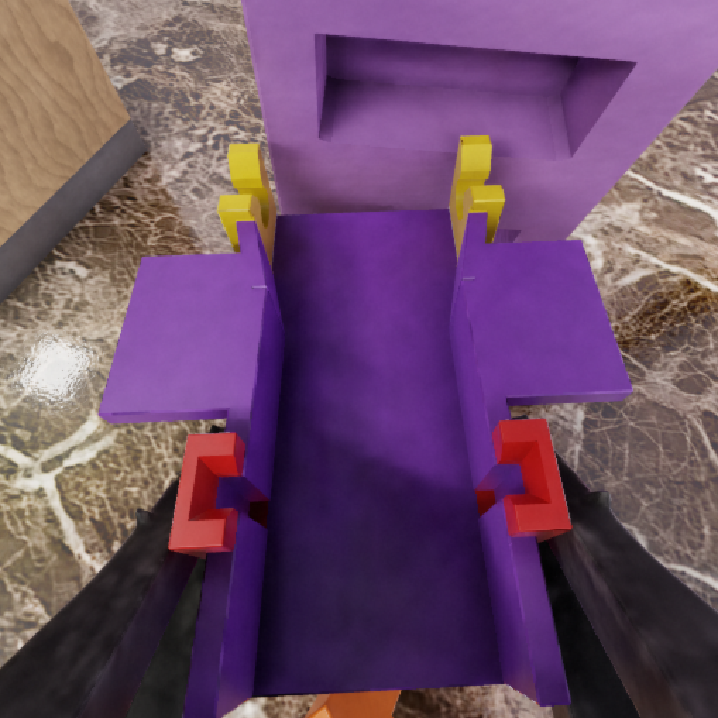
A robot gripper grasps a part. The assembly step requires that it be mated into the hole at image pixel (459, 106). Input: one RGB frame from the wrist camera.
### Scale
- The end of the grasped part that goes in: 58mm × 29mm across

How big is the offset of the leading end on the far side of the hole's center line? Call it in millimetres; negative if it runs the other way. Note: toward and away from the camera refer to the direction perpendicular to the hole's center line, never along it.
18
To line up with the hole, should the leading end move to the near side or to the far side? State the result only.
near side
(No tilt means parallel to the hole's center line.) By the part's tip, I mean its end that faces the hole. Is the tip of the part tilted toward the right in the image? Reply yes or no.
no
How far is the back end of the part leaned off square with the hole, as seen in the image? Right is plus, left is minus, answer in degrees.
5°
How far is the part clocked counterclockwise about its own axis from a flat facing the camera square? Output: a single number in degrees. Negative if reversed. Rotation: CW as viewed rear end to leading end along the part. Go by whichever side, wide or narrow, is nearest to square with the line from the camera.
1
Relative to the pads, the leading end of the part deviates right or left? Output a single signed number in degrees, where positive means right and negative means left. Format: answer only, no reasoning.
-1
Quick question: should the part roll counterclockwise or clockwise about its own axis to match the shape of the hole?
clockwise
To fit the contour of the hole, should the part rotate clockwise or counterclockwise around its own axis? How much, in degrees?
clockwise, 5°
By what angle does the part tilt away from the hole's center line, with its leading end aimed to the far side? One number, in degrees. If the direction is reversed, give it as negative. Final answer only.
8
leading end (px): (361, 181)
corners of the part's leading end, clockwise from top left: (229, 143), (489, 134), (471, 213), (254, 221)
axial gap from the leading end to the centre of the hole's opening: 8 mm
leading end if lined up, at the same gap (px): (460, 135)
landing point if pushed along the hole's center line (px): (363, 155)
